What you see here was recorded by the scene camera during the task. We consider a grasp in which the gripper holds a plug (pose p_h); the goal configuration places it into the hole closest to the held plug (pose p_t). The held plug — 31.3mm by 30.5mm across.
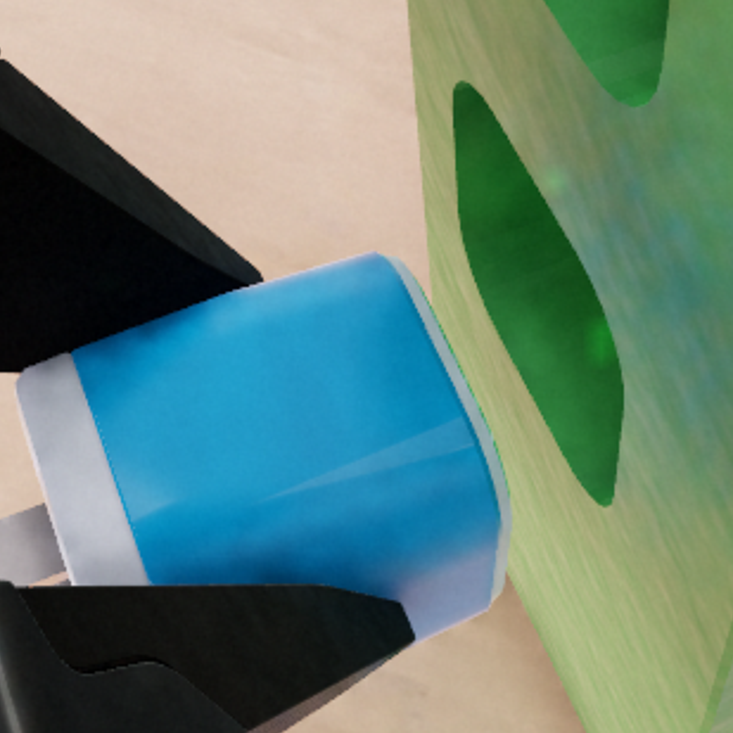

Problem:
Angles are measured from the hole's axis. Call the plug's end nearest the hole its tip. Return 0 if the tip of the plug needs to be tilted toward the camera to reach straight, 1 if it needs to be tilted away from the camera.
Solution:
0
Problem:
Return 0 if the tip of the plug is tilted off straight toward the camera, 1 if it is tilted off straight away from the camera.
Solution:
1
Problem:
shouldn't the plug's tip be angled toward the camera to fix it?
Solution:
yes
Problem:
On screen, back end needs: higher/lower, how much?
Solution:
Lower, 2°
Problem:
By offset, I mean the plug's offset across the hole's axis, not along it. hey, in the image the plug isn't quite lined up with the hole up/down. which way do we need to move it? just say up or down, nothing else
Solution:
up
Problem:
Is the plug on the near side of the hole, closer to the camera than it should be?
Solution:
No
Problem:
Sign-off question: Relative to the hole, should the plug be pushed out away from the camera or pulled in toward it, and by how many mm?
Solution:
In toward the camera, 2 mm
